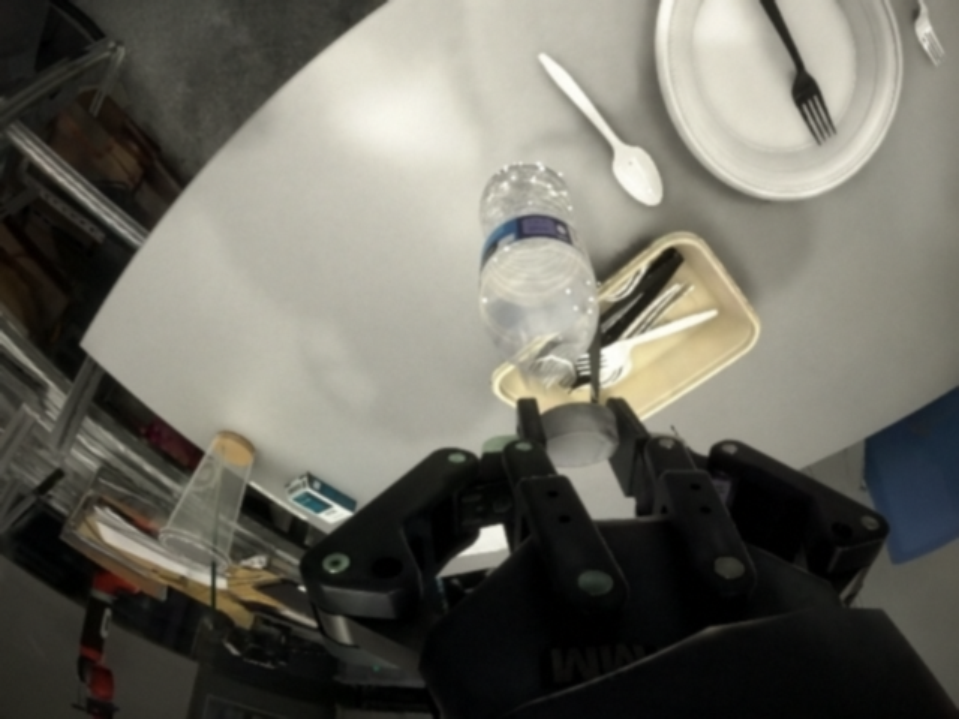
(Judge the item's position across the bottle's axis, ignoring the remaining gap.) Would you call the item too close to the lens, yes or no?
Yes
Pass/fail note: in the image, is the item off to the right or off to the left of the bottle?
Off to the right
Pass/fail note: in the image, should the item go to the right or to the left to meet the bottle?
To the left
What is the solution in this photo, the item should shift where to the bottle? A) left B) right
A
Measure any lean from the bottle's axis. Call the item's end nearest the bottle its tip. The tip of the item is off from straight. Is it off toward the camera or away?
toward
